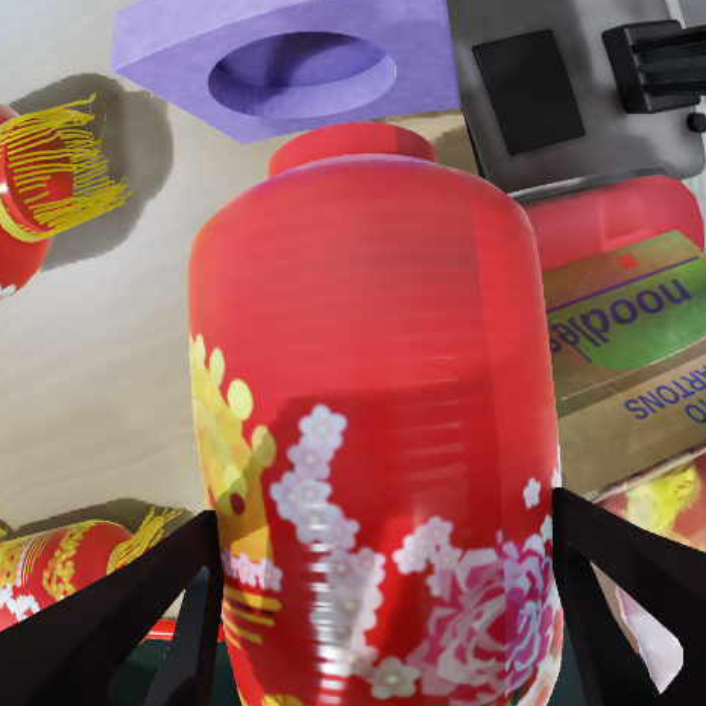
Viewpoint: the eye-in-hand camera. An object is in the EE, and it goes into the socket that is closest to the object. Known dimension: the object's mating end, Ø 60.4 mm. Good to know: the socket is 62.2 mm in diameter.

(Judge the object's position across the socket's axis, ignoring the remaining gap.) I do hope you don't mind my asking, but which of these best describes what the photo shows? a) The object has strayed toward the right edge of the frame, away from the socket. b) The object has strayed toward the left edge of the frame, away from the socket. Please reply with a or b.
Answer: a
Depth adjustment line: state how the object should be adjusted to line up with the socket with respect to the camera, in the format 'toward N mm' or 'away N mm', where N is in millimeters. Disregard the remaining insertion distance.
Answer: toward 8.4 mm
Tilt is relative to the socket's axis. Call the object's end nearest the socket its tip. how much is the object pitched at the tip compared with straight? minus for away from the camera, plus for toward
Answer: -10°
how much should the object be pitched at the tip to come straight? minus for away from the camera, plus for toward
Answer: +10°
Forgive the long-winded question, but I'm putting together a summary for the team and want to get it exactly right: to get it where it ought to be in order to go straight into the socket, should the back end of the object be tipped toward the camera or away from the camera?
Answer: Away
